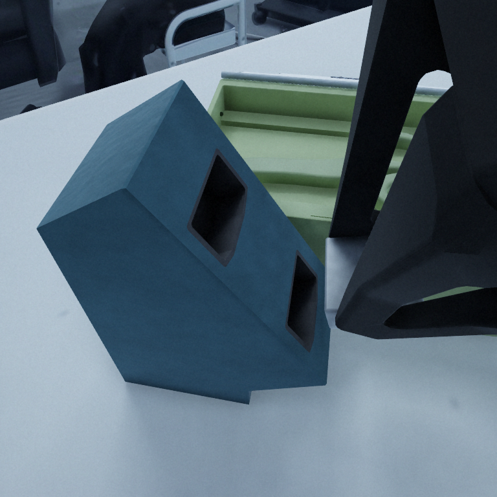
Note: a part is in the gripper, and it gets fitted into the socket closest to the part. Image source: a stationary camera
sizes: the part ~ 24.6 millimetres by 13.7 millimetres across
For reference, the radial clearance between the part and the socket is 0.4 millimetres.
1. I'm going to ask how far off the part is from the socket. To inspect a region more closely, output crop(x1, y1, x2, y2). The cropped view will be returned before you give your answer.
crop(210, 200, 430, 420)
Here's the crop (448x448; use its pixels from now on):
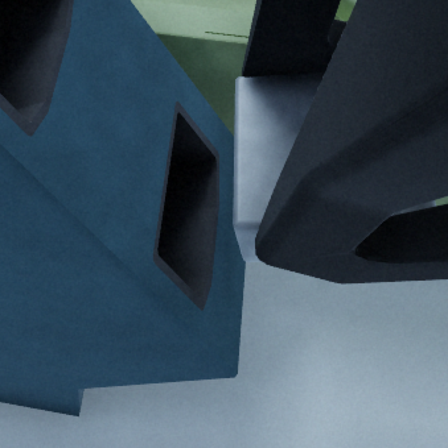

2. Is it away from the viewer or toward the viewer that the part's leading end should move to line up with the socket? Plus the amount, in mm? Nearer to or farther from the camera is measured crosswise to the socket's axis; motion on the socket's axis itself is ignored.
toward, 1.5 mm

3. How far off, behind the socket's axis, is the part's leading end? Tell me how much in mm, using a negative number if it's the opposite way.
+1.5

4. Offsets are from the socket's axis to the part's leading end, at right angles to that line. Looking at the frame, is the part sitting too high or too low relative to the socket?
Too high

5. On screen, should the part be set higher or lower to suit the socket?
lower

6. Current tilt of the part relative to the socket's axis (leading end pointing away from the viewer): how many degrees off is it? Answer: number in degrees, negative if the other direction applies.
-16

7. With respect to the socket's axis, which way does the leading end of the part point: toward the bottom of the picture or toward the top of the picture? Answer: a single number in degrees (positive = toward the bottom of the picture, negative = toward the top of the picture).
-10

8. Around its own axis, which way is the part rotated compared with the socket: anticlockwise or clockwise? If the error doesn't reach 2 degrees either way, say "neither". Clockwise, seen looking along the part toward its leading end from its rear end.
anticlockwise

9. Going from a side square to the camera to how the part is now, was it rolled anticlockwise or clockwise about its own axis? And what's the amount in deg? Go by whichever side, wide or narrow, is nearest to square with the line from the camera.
clockwise, 28 degrees

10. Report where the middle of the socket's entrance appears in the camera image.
(191, 204)

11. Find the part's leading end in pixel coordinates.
(239, 168)

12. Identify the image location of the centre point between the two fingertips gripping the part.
(289, 173)

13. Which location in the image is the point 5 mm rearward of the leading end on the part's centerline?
(274, 167)

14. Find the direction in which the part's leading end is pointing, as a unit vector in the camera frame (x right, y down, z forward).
[-0.96, 0.05, 0.28]

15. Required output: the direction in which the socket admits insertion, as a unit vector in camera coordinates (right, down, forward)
[-0.82, 0.24, 0.52]

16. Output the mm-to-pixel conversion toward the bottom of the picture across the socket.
6.8

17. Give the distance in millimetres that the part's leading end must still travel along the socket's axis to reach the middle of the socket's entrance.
8.0 mm

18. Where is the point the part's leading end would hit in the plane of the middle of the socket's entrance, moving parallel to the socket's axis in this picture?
(190, 179)

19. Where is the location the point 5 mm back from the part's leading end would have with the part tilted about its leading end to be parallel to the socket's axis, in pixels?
(271, 162)

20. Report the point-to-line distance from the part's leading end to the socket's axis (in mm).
4.0 mm
